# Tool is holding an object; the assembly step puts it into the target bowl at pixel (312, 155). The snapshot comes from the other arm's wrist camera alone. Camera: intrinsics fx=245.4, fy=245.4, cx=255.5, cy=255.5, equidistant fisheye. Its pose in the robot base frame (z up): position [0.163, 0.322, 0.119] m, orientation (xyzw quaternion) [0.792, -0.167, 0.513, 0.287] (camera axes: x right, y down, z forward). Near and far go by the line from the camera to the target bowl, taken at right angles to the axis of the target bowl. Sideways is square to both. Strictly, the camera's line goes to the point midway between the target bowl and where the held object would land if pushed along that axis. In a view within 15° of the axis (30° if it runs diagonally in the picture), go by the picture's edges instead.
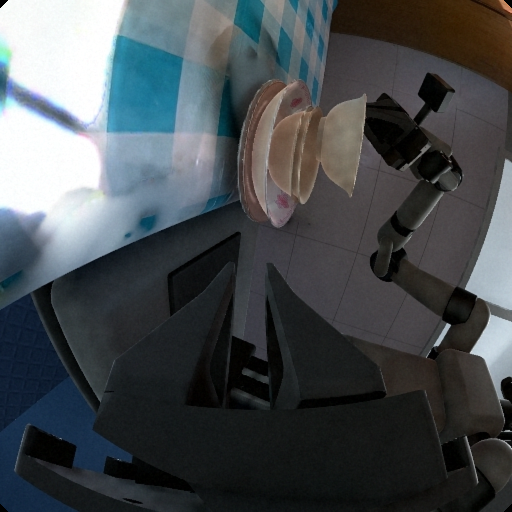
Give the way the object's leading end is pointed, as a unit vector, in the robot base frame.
[-0.05, -0.03, -1.00]
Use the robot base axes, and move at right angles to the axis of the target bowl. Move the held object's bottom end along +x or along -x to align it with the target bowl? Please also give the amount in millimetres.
Hard to tell from this view: somewhere between 2 mm +x and 18 mm +x. A closer look or another angle would help.
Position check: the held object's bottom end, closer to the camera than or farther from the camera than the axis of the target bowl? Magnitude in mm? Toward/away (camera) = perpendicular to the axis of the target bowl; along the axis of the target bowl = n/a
Unclear from this view: somewhere between 15 mm closer and 11 mm farther. A closer look or another angle would help.
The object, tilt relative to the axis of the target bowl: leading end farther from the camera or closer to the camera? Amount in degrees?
3° closer
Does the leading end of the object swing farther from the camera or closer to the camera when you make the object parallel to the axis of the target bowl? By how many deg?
3° farther
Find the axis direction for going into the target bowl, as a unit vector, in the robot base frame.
[0.00, 0.00, -1.00]
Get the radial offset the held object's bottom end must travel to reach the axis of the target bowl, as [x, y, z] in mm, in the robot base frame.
[4.4, -21.4, 0.0]
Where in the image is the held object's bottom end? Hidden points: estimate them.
(319, 138)
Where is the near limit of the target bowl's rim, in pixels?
(301, 155)
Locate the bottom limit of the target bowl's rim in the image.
(304, 199)
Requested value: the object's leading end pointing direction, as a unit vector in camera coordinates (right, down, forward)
[-0.93, -0.23, 0.29]
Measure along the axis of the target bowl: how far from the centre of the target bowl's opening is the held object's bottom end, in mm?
6 mm
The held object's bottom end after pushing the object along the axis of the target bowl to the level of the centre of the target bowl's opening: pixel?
(314, 137)
